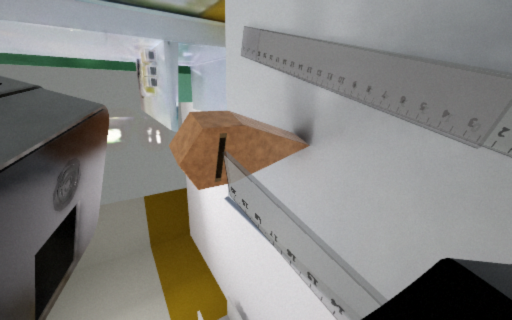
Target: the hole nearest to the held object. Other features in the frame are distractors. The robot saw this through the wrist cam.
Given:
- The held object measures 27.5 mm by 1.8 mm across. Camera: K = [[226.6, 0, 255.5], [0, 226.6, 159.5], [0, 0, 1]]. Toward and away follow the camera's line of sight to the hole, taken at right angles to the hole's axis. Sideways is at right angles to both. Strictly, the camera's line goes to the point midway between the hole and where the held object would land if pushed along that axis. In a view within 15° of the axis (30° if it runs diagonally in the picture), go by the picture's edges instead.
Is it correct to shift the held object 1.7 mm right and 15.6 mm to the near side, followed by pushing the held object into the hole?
Not yet. That move goes the wrong way. Tilt the held object's tail end 6° left, pivoting on its leading end. Turn it 14° clockwise, as seen from its tail end. Shift the held object 1.7 mm right and 15.6 mm to the far side. Then push it straight in.

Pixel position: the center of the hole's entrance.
[220, 159]

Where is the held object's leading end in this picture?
[228, 174]

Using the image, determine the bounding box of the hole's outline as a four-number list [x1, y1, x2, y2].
[215, 137, 225, 178]

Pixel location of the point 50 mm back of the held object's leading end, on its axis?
[304, 255]

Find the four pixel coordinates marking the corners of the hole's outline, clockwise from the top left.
[219, 138], [225, 137], [220, 177], [215, 178]

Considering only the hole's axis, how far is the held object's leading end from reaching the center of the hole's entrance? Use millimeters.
30.0 mm

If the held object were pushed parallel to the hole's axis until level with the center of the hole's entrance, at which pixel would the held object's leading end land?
[205, 143]
